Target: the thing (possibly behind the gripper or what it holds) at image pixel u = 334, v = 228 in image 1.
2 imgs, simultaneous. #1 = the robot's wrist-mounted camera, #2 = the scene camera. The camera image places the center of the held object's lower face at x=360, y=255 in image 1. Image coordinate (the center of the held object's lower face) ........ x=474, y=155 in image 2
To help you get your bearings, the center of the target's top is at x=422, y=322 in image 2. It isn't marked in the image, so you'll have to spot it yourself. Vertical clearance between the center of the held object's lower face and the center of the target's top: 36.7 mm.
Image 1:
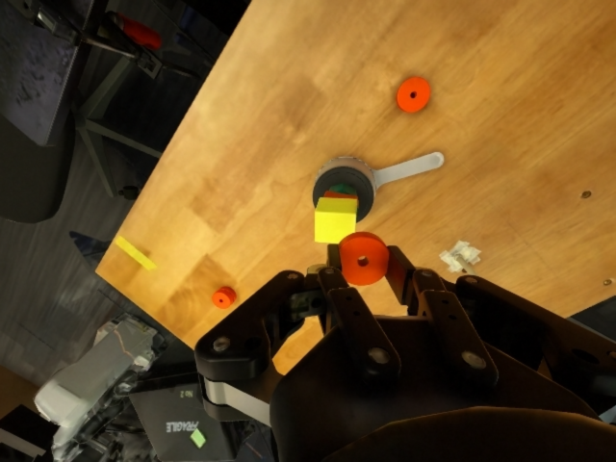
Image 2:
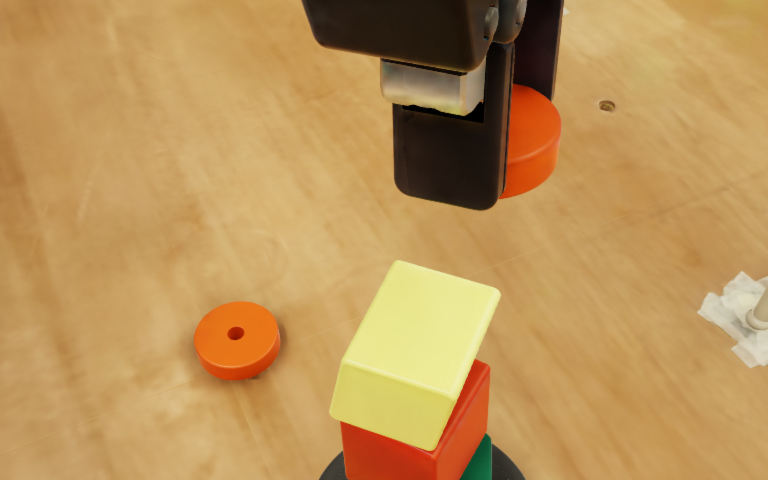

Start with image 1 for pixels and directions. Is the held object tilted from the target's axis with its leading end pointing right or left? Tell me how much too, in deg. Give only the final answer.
8° left

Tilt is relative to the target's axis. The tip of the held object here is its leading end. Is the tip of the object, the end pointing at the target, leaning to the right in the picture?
No

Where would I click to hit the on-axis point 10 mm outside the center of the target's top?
x=333, y=233

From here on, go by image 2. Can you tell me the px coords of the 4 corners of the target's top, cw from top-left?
x=394, y=256, x=500, y=286, x=454, y=396, x=339, y=359

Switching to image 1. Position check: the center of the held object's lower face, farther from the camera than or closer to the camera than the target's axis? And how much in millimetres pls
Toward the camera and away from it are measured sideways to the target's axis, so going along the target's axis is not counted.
3.6 mm farther

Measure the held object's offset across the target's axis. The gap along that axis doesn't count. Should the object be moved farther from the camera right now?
No

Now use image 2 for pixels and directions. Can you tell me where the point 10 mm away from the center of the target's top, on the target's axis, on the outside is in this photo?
x=422, y=295

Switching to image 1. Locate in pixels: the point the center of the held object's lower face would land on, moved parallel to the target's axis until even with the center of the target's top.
x=360, y=235

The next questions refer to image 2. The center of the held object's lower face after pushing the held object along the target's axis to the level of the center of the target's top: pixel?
x=469, y=264

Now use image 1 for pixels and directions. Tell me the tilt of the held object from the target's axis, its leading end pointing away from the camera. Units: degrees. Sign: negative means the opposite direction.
2

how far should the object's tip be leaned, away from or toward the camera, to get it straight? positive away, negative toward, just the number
-2°

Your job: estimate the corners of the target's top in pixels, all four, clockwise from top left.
x=314, y=211, x=356, y=213, x=354, y=245, x=314, y=242

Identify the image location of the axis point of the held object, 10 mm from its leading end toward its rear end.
x=362, y=262

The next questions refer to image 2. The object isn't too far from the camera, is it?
Yes, it is.

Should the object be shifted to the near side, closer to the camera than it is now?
Yes
